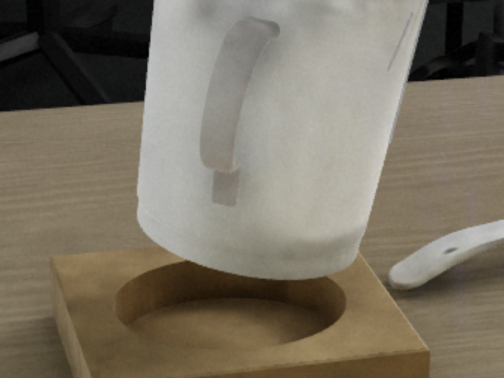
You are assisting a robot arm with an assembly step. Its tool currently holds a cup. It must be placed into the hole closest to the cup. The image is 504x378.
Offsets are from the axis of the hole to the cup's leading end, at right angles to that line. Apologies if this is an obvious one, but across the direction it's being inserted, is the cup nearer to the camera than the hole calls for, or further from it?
further
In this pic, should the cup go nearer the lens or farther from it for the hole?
Nearer
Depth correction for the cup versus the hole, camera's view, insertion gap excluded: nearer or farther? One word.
nearer
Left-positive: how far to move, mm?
5.5 mm
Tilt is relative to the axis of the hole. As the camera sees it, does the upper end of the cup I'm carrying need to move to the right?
No
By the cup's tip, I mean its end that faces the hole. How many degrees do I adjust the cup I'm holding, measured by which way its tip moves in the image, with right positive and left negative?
10°
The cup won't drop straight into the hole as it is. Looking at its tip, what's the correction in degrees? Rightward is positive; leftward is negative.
+10°
